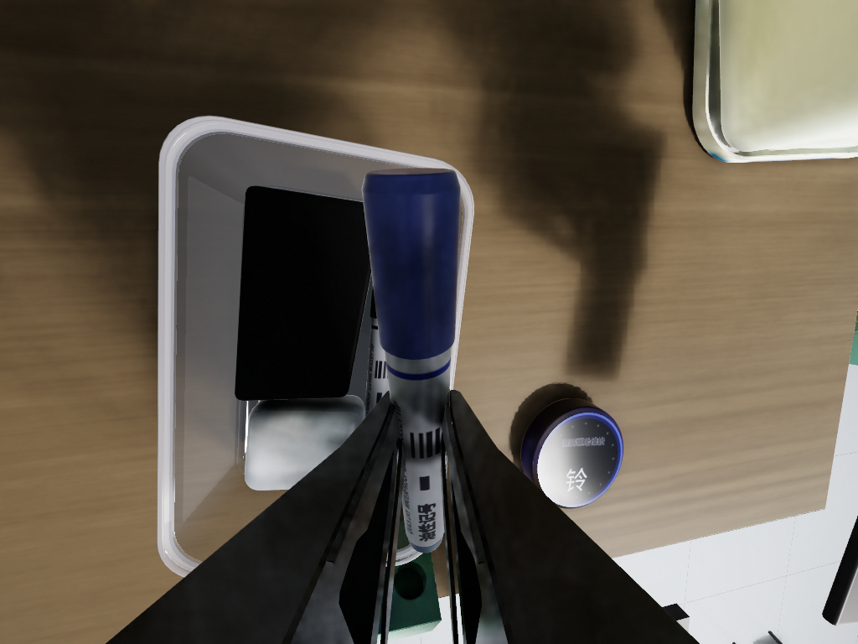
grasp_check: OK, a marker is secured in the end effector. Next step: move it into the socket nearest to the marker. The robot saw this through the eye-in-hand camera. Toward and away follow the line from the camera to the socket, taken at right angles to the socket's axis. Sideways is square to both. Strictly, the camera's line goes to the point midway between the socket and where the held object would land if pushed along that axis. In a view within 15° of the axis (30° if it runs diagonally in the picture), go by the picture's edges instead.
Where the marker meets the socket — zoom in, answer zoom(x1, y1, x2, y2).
zoom(310, 414, 540, 644)
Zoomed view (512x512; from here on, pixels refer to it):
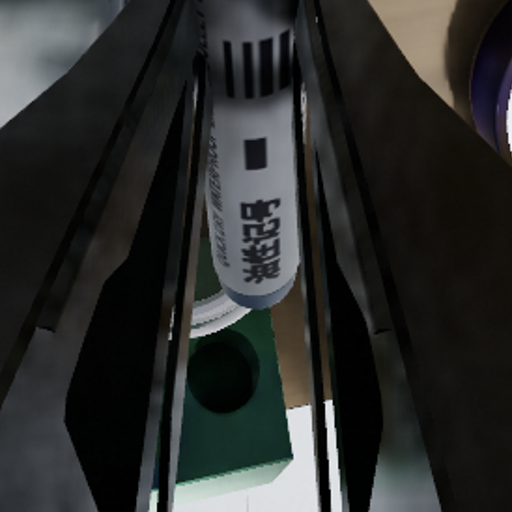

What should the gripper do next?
Tilt the marker's rear end 12° right, pivoting on its leading end. Shift the marker 2.2 mm right and 2.3 mm closer to the camera. Then guide it straight in.
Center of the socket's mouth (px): [223, 369]
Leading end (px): [257, 270]
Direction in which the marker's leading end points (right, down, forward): [0.02, 0.86, 0.52]
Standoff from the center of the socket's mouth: 53.3 mm
